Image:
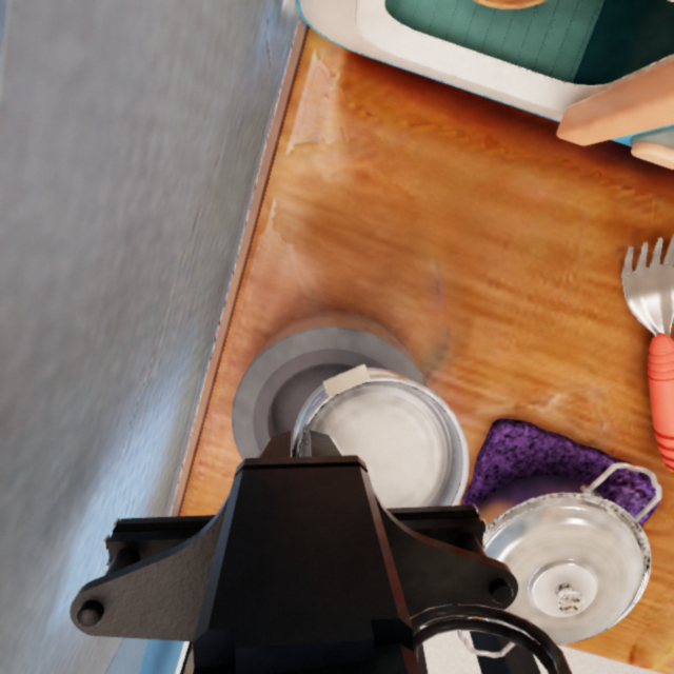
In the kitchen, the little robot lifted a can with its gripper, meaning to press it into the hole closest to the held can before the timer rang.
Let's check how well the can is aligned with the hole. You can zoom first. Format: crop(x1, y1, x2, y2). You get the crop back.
crop(170, 250, 560, 640)
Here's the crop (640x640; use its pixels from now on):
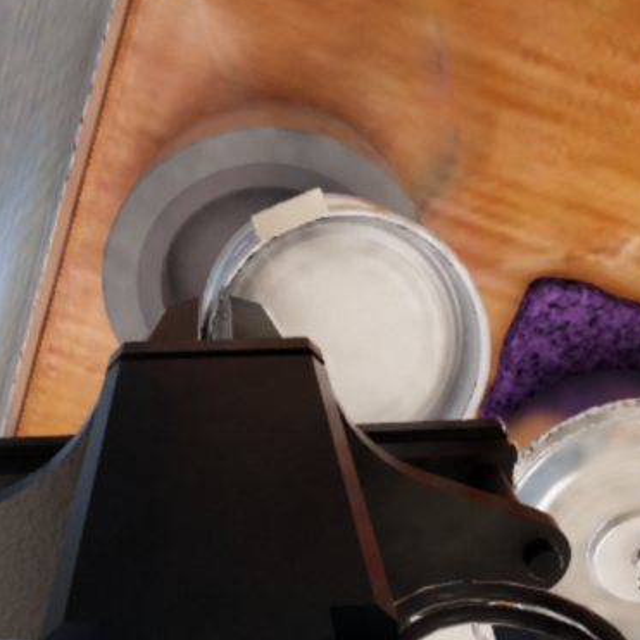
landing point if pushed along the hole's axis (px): [320, 258]
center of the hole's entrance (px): [267, 287]
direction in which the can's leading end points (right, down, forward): [-0.08, -0.02, 1.00]
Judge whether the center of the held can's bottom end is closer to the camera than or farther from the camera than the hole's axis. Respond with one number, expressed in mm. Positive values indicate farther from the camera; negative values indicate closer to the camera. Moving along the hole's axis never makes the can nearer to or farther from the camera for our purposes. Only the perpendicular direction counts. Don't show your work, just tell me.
-9.6
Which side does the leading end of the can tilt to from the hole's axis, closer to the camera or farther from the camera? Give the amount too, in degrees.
14° farther
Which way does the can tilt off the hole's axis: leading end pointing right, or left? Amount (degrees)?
6° left
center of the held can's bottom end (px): [326, 317]
